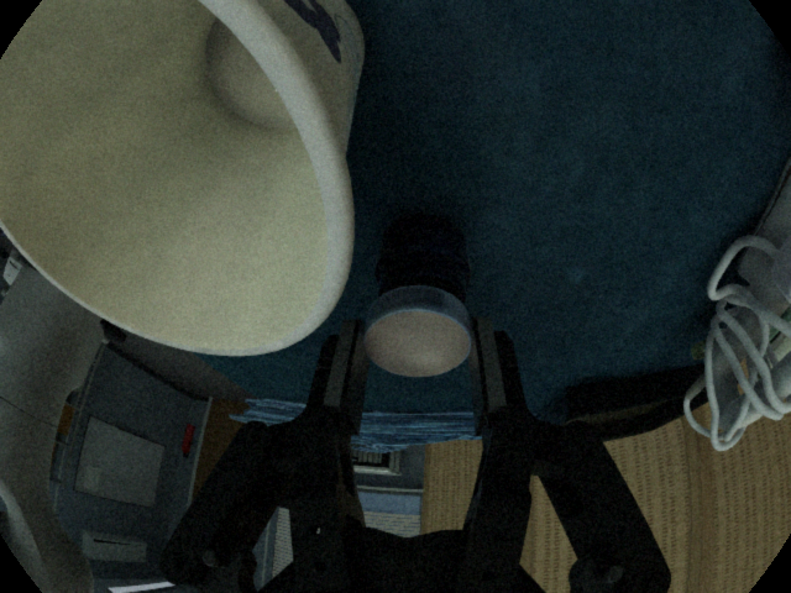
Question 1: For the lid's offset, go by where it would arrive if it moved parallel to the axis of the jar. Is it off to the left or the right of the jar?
left

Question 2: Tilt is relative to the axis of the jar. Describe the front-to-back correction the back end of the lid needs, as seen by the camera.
Leaning away from the camera
